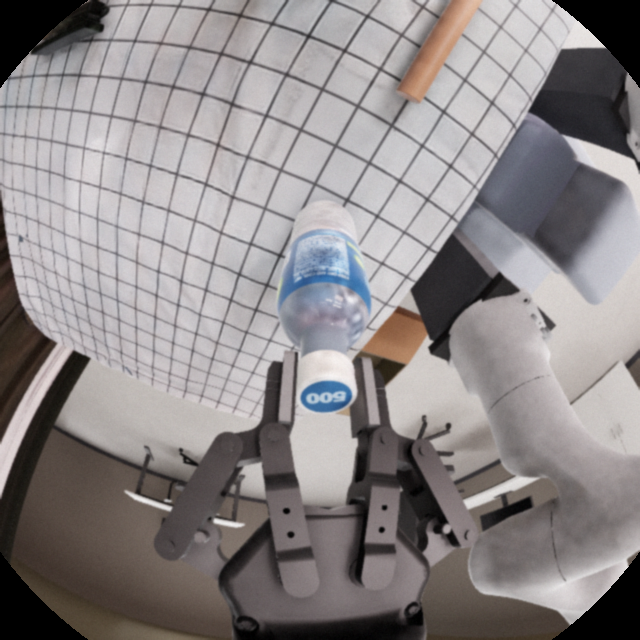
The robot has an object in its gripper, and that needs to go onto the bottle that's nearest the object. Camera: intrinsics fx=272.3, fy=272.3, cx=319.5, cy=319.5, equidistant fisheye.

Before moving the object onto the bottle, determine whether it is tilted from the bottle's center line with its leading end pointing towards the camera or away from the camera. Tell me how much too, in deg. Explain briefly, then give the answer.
If it were straight, the object would be seen about 52° from end-on
It's seen about 47° from end-on
Its rear end leans 52 - 47 = 5° towards the camera, so its leading end points away from the camera
Final answer: away, 5°
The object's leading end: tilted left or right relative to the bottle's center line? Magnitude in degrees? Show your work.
Leading end at (323, 372)
10 mm back along its center line: (325, 386)
If it were straight, that would be at (323, 387)
The difference has a component of 1.5 px right
At about 2.02 px/mm, that's 1.5 / 2.02 = 0.7 mm
Its rear end leans asin(0.7 / 10) = 4° that way, so its leading end points left
Final answer: left, 4°
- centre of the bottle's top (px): (323, 366)
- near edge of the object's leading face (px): (323, 349)
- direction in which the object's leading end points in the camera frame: [-0.06, -0.58, 0.81]
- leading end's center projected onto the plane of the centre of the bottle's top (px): (323, 366)
